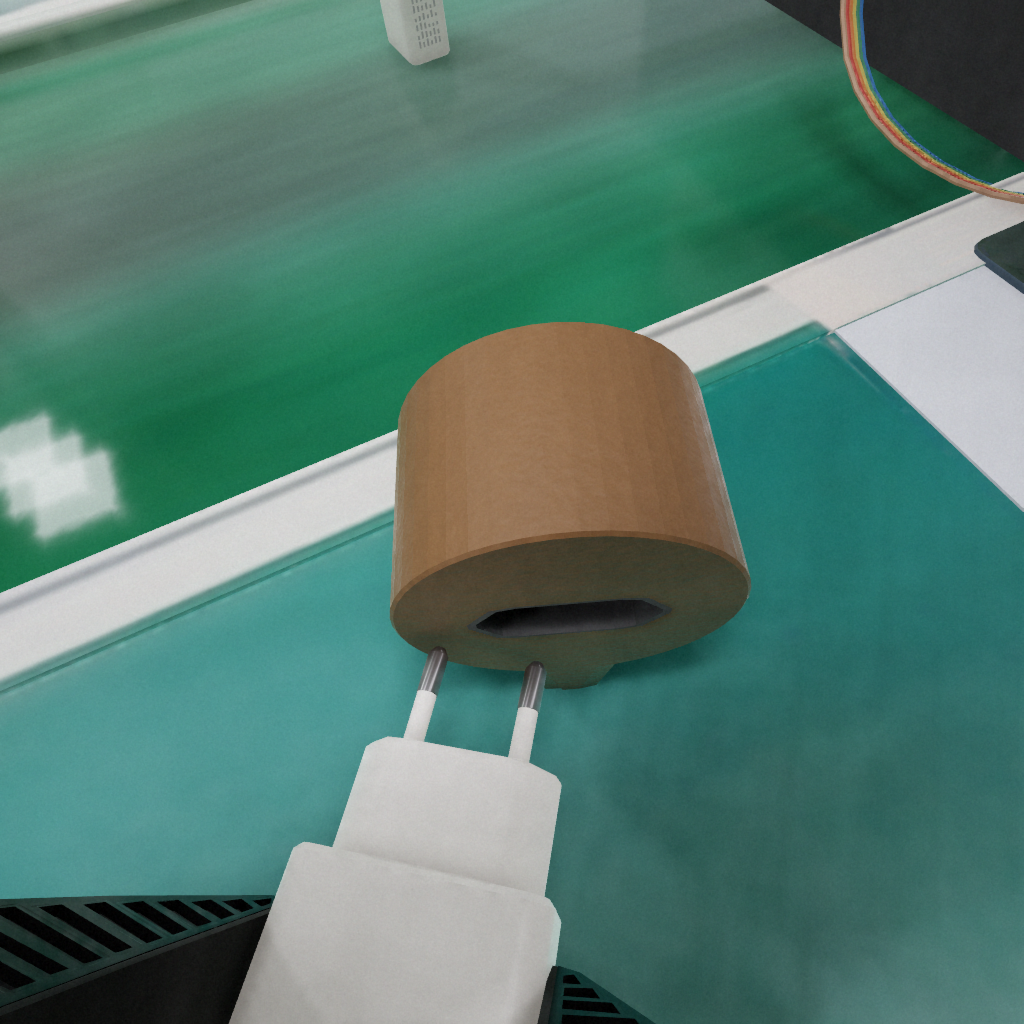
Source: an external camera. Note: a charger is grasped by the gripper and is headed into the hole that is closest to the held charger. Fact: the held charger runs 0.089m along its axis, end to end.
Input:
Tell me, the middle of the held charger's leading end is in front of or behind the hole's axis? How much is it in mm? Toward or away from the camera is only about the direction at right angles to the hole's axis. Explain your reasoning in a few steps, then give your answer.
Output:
Leading end at (488, 655), hole at (568, 618)
Gap along the axis ≈ 5.1 mm
Pushed straight in, it lands at (487, 629)
Its miss has a component of 5.2 px away from the viewer
Scale that way ≈ 1.9 px/mm
Offset = 5.2 / 1.9 = 2.7 mm
Answer: behind, 2.7 mm
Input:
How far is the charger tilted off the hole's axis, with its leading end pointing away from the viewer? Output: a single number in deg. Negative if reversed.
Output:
6
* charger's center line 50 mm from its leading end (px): (407, 982)
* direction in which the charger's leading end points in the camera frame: [0.20, -0.79, 0.58]
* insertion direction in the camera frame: [-0.05, -0.86, 0.51]
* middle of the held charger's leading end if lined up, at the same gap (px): (571, 645)
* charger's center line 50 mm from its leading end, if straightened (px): (500, 989)
